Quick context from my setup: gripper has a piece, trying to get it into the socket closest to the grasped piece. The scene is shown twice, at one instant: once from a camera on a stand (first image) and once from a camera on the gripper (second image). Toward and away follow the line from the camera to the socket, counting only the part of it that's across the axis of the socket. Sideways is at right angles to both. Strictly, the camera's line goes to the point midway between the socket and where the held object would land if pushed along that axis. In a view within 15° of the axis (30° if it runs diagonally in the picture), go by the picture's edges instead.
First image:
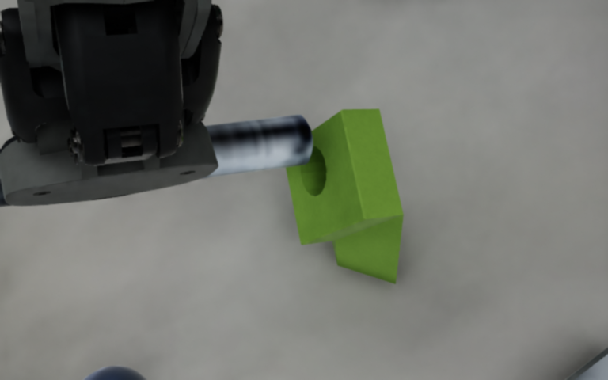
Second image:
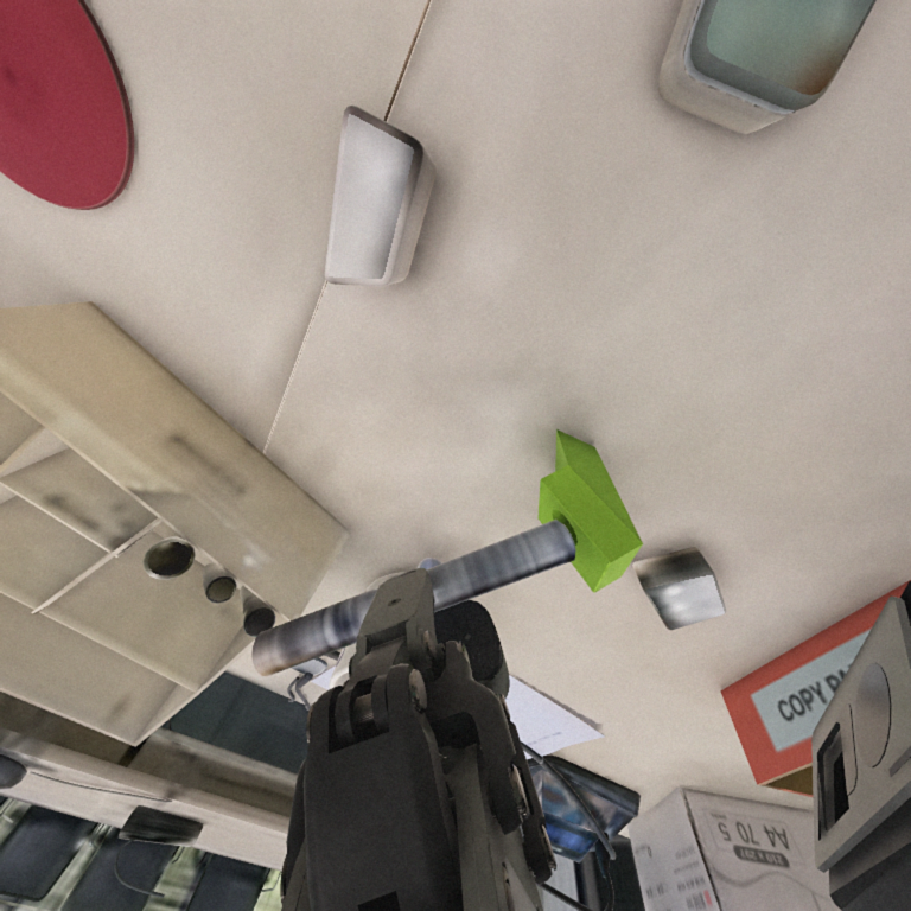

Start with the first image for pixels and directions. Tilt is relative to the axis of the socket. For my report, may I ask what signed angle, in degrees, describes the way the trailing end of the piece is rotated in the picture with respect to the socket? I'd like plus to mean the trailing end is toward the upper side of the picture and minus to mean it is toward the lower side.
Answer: -4°
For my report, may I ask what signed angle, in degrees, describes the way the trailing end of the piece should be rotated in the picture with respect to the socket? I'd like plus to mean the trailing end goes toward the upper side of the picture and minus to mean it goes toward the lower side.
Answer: +4°
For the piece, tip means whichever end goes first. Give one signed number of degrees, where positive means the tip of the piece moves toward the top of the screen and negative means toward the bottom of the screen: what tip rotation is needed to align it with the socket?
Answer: -4
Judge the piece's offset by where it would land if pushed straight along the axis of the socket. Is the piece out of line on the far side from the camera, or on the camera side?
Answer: On the camera side, 5.7 mm.
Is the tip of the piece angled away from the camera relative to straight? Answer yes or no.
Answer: no
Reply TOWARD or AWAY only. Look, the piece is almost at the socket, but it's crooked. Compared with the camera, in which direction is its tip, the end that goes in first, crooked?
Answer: TOWARD
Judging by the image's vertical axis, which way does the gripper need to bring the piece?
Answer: Down
